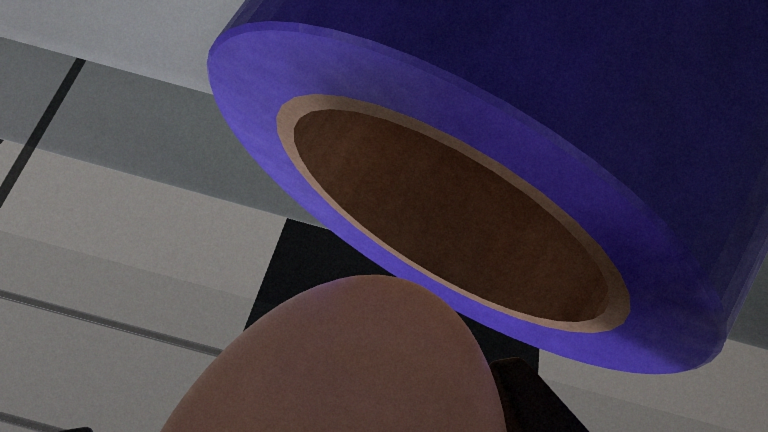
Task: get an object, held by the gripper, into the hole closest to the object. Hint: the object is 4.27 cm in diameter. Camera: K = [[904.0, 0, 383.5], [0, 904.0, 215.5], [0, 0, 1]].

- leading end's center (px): (410, 286)
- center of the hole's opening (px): (443, 224)
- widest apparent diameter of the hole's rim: 361 px
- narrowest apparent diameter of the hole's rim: 119 px
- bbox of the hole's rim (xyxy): [293, 110, 607, 322]
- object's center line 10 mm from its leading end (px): (383, 358)
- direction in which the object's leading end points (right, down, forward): [0.35, -0.86, 0.37]
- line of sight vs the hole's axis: 71 degrees
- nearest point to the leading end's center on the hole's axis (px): (407, 283)
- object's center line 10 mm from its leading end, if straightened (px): (370, 353)
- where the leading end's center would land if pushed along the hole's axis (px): (446, 227)

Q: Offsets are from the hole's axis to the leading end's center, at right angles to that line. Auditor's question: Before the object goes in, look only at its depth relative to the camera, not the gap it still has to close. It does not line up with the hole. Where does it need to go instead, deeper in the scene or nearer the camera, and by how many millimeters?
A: Nearer the camera, 1 mm

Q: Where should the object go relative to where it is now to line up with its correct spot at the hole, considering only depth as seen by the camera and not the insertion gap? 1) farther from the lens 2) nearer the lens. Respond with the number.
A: 2

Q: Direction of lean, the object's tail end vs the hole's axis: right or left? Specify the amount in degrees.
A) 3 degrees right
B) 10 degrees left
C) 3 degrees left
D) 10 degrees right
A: D

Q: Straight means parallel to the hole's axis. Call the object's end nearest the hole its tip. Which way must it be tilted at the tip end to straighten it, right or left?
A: right

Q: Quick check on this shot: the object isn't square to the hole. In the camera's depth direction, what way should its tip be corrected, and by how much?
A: Toward the camera, 4°

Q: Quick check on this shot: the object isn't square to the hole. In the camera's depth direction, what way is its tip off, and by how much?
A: Away from the camera, 4°
